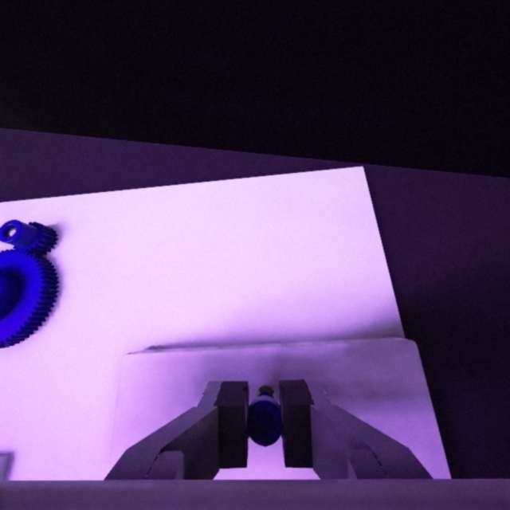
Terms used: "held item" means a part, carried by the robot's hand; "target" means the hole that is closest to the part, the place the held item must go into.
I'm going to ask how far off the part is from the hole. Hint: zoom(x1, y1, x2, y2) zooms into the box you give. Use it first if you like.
zoom(210, 350, 310, 450)
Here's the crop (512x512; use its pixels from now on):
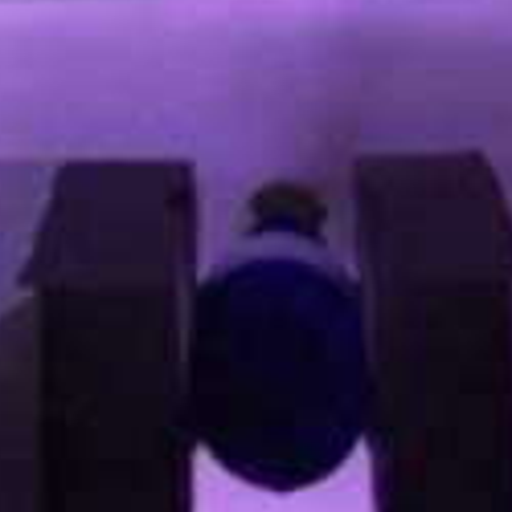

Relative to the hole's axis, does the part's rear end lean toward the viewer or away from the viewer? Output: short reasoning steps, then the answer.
If it were straight, the part would be seen about 18° from end-on
It's seen about 12° from end-on
Its rear end leans 18 - 12 = 6° toward the viewer, so its leading end points away from the viewer
Answer: Toward
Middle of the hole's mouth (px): (285, 235)
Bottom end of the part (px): (285, 263)
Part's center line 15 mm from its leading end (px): (281, 313)
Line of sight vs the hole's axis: 17°
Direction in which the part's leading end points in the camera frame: [0.07, 0.39, 0.92]
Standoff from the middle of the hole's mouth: 6.3 mm
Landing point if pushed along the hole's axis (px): (287, 238)
